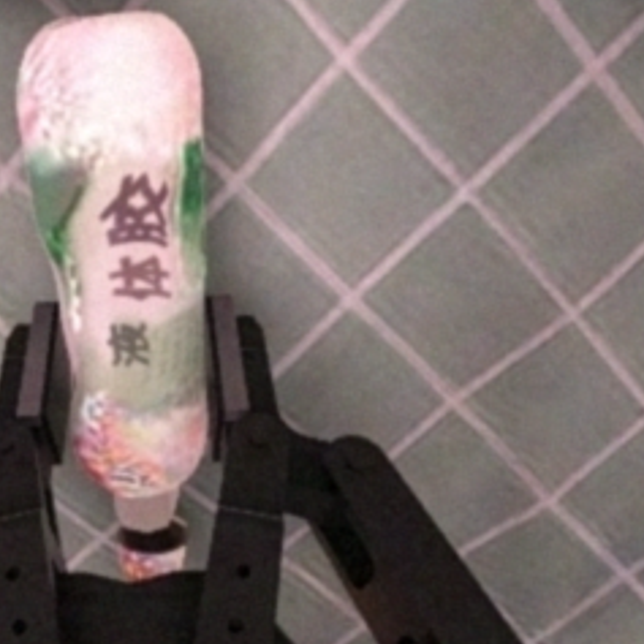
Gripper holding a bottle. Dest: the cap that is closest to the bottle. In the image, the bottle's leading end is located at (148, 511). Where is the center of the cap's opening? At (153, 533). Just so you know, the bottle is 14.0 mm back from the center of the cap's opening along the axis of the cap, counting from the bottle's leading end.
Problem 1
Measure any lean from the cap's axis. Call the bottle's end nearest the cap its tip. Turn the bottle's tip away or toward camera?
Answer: toward
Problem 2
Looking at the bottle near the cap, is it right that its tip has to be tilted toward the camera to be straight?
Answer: Yes
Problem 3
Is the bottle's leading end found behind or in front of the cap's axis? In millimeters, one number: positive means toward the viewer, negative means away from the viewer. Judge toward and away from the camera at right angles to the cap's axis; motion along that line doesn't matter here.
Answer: 8.7
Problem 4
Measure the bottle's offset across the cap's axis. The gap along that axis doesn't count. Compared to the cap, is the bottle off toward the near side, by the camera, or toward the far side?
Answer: Toward the near side, 8.7 mm.
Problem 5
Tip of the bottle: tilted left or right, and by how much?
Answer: Right by 3.6°
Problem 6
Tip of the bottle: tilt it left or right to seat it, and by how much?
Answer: Left by 3.6°
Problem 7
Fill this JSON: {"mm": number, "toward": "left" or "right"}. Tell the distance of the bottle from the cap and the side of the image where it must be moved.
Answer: {"mm": 1.4, "toward": "right"}
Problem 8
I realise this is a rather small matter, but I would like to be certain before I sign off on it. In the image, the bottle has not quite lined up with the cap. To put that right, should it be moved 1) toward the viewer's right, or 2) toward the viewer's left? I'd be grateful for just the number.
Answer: 1
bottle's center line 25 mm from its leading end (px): (141, 436)
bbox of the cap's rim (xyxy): [122, 515, 183, 553]
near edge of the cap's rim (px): (153, 553)
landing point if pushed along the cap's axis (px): (148, 551)
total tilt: 5.1°
